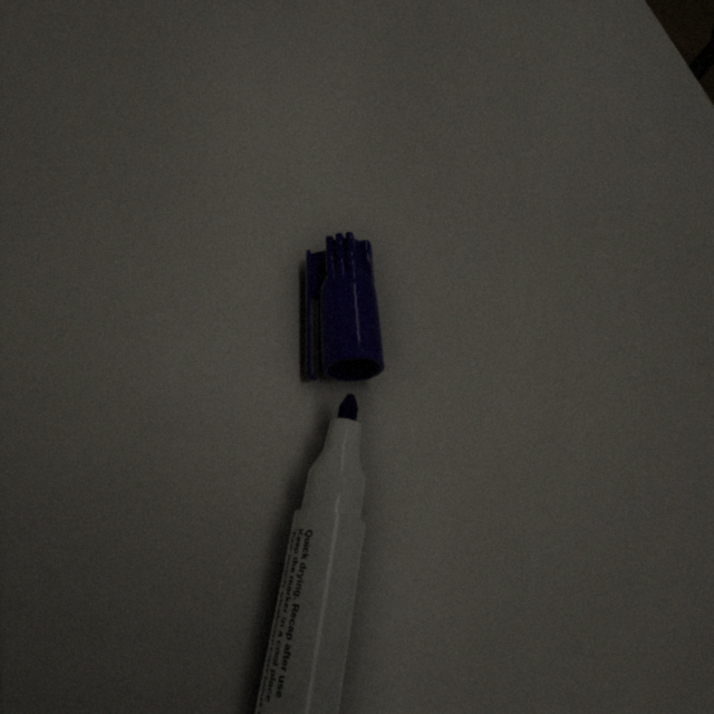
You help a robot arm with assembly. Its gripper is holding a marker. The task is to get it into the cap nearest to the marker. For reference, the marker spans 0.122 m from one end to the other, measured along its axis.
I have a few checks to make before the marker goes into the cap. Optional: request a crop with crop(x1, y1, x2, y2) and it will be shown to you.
crop(260, 270, 510, 520)
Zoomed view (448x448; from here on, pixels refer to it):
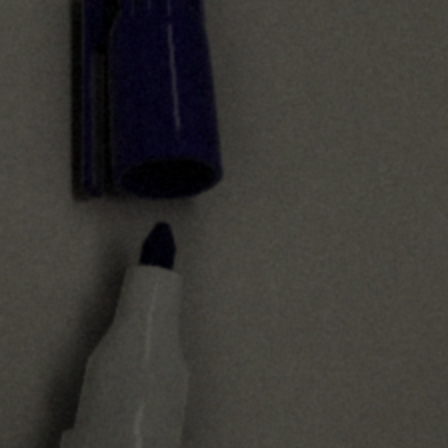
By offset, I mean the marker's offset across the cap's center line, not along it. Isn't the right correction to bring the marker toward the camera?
No
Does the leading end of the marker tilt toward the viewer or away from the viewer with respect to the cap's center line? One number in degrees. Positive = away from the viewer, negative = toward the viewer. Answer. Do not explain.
1.6
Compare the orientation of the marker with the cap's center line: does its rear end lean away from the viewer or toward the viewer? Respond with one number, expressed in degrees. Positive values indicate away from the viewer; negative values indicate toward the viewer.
-1.6
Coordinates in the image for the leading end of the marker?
(163, 222)
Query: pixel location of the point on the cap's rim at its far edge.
(169, 197)
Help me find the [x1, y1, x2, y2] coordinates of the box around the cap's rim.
[121, 159, 214, 197]
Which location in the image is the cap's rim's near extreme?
(167, 159)
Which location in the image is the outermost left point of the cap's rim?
(121, 182)
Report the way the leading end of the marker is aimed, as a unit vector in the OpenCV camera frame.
[0.15, -0.88, 0.45]
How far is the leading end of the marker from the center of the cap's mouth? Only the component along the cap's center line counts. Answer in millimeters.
9 mm
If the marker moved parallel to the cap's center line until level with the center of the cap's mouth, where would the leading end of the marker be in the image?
(159, 162)
